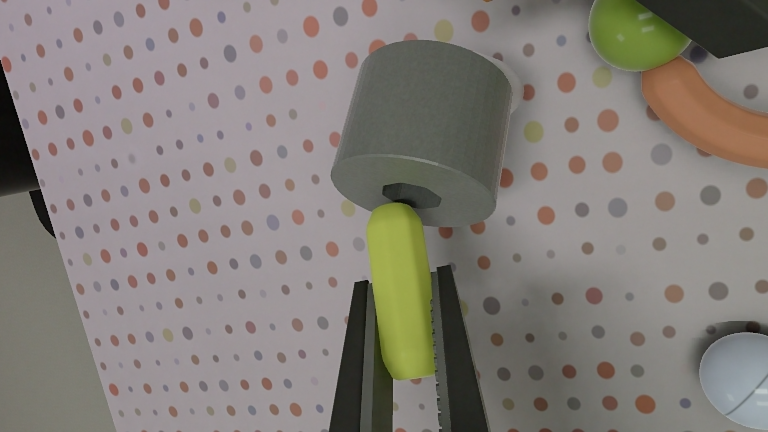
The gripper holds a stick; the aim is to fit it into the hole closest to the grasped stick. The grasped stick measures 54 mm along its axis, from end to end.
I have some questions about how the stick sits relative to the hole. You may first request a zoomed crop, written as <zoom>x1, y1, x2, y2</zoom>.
<zoom>250, 120, 550, 420</zoom>
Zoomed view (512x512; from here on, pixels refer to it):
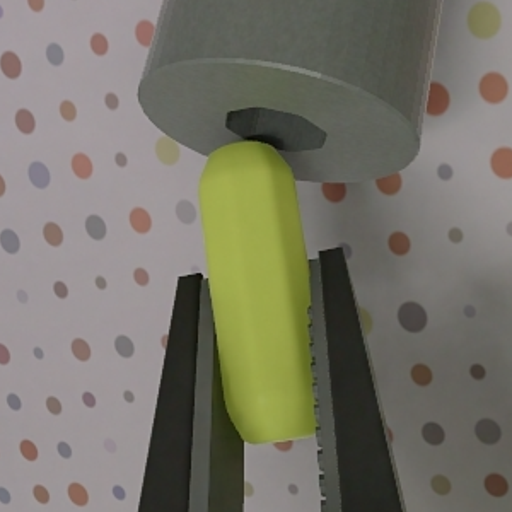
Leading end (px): [240, 151]
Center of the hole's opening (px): [275, 130]
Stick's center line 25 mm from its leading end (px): [258, 278]
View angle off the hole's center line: 68°
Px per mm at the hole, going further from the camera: 2.0
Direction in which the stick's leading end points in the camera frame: [-0.13, -0.93, 0.34]
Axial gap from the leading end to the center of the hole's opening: 3 mm
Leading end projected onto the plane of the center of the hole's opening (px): [243, 137]
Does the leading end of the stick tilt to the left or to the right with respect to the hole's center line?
Left
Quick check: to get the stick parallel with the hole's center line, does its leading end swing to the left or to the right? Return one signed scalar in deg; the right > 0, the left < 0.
20
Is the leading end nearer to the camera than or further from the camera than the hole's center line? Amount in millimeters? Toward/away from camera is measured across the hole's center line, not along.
7 mm further
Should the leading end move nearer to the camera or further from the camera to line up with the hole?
Nearer
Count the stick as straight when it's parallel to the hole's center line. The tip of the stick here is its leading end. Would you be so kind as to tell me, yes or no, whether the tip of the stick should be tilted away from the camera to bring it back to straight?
No
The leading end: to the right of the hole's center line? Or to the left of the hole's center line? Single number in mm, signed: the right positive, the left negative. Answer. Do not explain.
-6
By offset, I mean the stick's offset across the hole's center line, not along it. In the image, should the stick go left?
No
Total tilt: 20°
